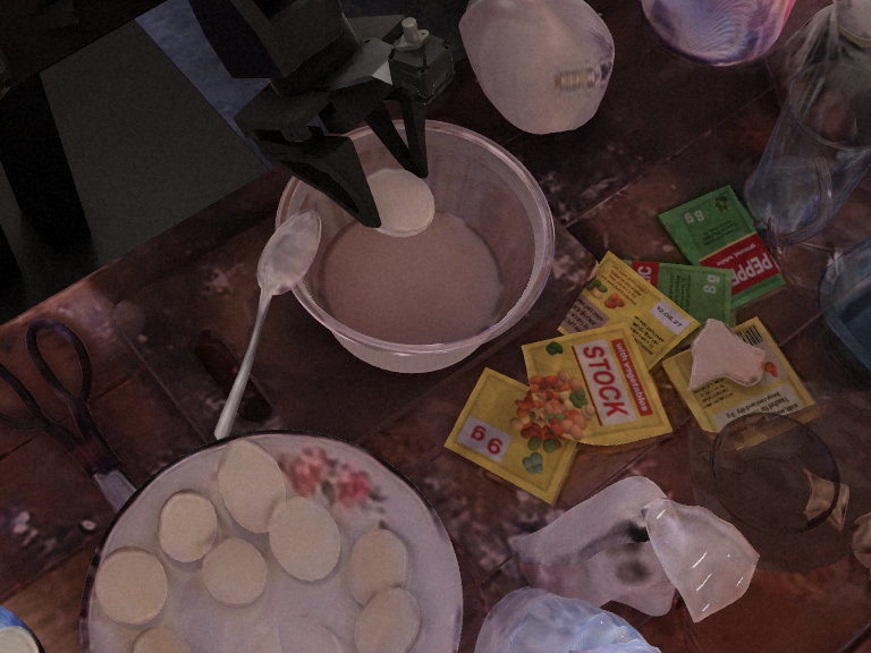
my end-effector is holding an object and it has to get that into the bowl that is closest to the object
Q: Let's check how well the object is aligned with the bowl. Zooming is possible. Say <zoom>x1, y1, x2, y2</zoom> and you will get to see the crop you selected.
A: <zoom>150, 0, 640, 490</zoom>
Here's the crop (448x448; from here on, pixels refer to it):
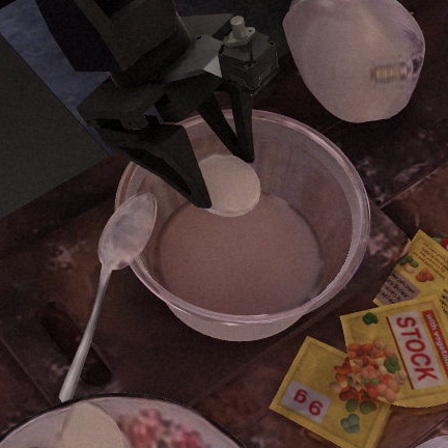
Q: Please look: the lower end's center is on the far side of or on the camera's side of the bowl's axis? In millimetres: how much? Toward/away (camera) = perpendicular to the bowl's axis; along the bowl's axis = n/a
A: far side, 8.2 mm
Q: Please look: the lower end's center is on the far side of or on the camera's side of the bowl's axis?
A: far side
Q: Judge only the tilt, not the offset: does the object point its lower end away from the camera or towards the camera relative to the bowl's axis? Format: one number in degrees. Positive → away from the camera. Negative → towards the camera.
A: 1.3
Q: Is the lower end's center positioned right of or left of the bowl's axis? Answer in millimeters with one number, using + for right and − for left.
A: -14.5
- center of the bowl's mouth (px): [243, 209]
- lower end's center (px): [224, 186]
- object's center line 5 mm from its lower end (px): [224, 182]
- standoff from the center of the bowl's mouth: 14.3 mm
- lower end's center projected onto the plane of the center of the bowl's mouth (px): [223, 198]
